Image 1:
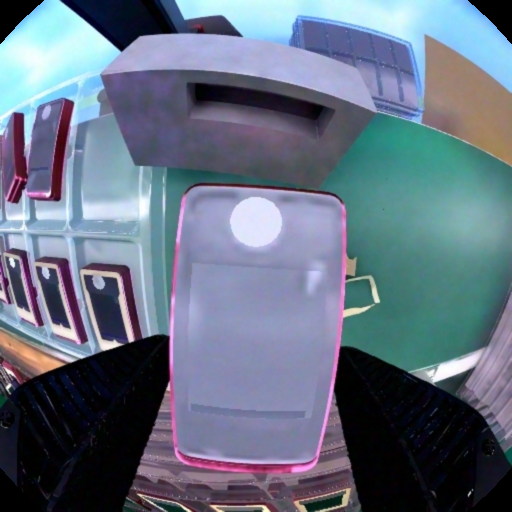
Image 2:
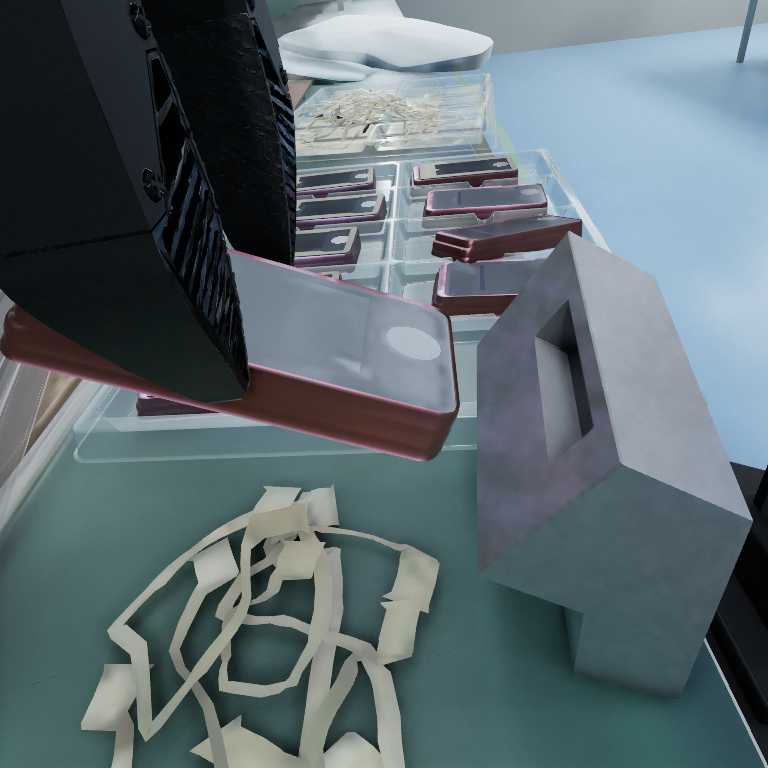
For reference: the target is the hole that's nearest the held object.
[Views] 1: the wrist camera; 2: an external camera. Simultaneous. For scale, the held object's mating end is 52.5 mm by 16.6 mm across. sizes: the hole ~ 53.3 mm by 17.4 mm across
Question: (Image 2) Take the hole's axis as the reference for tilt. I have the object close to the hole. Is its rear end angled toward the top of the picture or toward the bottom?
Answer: Bottom
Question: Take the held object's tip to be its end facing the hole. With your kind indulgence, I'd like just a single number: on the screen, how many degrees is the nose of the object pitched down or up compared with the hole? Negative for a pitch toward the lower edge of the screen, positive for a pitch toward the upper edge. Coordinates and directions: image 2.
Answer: +9°
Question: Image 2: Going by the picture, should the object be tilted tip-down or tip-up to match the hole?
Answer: tip-down
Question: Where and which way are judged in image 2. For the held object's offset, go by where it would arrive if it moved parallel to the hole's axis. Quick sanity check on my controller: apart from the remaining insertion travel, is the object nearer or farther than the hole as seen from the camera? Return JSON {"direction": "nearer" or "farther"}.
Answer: {"direction": "farther"}
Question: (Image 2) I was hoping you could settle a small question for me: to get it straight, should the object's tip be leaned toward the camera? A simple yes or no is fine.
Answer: No
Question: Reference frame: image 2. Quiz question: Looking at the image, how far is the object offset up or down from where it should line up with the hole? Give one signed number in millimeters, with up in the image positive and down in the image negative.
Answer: -14 mm
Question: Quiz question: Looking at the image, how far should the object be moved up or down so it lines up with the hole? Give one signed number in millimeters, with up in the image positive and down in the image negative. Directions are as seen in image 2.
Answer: +14 mm
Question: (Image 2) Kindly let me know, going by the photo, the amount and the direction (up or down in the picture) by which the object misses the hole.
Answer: Down, 14 mm
